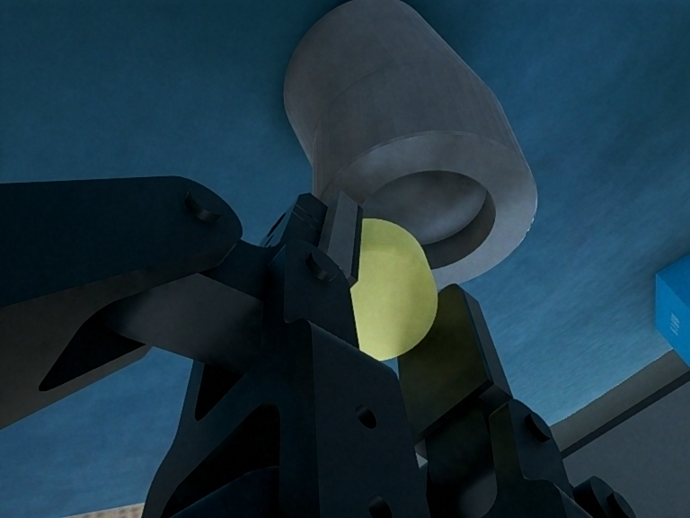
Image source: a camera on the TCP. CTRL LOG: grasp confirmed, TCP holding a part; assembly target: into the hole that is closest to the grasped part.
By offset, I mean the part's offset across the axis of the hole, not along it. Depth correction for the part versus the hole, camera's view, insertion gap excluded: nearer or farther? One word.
nearer
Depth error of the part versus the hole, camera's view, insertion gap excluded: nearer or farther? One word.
farther
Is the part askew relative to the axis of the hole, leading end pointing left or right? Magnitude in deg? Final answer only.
2° left
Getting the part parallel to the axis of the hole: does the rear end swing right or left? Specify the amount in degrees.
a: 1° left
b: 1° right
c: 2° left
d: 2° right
c
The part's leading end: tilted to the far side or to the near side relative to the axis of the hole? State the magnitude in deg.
27° to the far side
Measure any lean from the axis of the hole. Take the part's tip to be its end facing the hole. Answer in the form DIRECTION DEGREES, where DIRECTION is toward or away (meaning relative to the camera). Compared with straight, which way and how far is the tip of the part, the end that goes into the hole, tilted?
away 27
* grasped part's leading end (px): x=367, y=275
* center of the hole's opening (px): x=424, y=226
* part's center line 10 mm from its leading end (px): x=369, y=292
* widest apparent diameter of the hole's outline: 144 px
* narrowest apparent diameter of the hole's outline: 98 px
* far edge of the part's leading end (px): x=378, y=327
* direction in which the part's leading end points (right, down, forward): [0.00, -0.37, 0.93]
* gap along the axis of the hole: 9.8 mm
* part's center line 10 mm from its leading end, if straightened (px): x=371, y=307
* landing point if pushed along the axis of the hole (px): x=365, y=248
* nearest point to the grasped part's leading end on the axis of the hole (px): x=429, y=254
